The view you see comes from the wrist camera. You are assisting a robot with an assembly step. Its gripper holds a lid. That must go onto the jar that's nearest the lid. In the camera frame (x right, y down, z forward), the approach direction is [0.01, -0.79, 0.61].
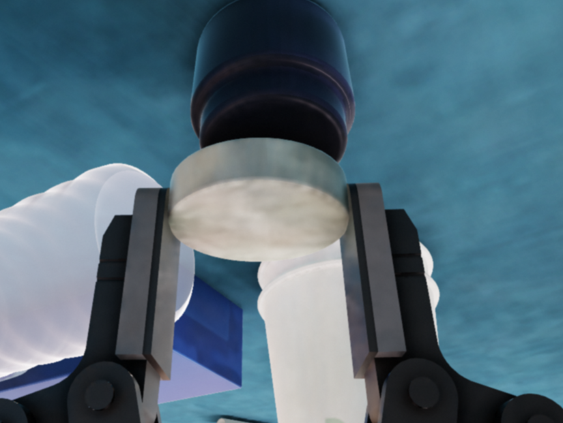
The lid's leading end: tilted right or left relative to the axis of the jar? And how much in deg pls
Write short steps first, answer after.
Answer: Leading end at (258, 187)
10 mm back along its center line: (258, 226)
If it were straight, that would be at (258, 222)
The difference has a component of 0.1 px right
At about 4.56 px/mm, that's 0.1 / 4.56 = 0.0 mm
Its tail end leans asin(0.0 / 10) = 0° that way
So: 0°

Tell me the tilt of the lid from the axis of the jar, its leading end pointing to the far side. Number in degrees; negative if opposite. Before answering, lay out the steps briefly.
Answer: If it were straight, the lid would be seen about 51° from end-on
It's seen about 60° from end-on
Its tail end leans 60 - 51 = 9° to the far side, so its leading end points to the near side
So: -9

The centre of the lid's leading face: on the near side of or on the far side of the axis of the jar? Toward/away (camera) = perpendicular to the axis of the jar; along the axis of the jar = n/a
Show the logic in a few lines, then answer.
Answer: Leading end at (258, 187), jar at (273, 150)
Gap along the axis ≈ 8.3 mm
Pushed straight on, it lands at (258, 159)
Its miss has a component of 9.3 px to the far side
Scale that way ≈ 2.85 px/mm
Offset = 9.3 / 2.85 = 3.3 mm
So: far side
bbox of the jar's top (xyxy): [200, 95, 346, 194]
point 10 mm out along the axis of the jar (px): (274, 183)
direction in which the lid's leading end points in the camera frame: [0.00, -0.87, 0.50]
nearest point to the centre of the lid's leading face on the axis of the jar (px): (273, 177)
